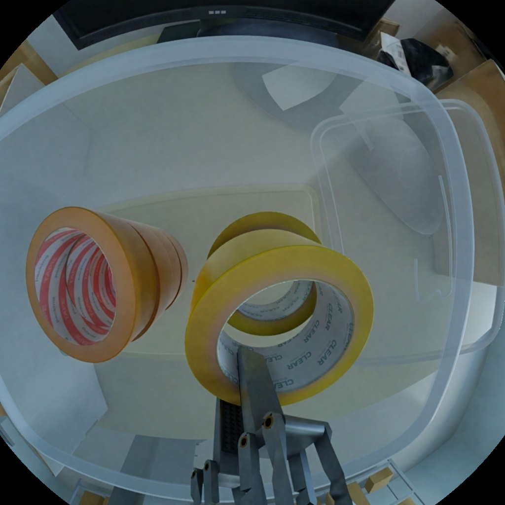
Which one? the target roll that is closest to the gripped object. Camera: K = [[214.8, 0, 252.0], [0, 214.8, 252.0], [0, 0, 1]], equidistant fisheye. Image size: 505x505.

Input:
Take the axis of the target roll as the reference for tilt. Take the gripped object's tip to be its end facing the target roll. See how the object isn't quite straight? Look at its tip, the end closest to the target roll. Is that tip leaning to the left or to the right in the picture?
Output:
Left
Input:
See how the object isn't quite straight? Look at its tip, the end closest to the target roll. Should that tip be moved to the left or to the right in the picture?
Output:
Right
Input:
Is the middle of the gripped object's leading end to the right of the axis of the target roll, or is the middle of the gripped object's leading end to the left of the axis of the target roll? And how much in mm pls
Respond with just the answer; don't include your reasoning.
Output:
left, 6.0 mm
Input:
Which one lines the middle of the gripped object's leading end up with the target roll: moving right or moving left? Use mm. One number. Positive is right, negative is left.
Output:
6.0
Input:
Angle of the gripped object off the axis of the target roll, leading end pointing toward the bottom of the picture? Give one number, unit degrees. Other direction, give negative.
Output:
-11
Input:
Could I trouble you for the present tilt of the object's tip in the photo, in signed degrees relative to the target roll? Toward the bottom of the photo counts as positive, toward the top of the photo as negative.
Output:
-11°
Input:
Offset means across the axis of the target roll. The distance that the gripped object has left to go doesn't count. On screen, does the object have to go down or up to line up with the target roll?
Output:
Up
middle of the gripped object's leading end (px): [267, 302]
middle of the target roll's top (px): [269, 276]
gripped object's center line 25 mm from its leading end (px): [275, 317]
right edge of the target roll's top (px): [329, 274]
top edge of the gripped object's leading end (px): [271, 229]
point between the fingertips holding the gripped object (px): [240, 367]
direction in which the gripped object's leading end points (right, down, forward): [-0.17, -0.23, 0.96]
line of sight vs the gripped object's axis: 30°
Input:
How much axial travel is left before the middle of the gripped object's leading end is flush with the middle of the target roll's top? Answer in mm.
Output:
Unclear when looking along the axis: probably 15 to 35 mm. A look from the side would help.
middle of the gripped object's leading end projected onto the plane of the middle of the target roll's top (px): [263, 296]
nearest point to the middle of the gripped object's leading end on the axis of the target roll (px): [274, 280]
